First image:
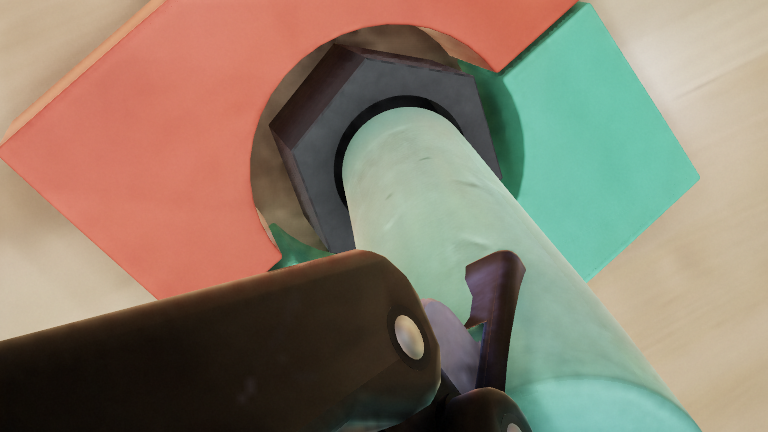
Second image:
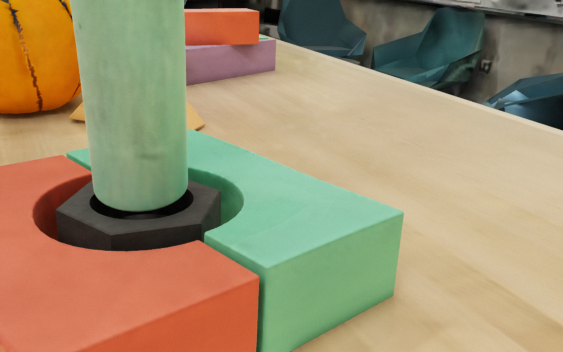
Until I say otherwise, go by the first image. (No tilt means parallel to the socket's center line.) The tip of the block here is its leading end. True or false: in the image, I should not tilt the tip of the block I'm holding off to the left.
False
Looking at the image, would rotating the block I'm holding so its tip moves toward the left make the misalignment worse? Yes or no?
No
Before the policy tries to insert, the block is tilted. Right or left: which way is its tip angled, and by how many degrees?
Right, 12 degrees
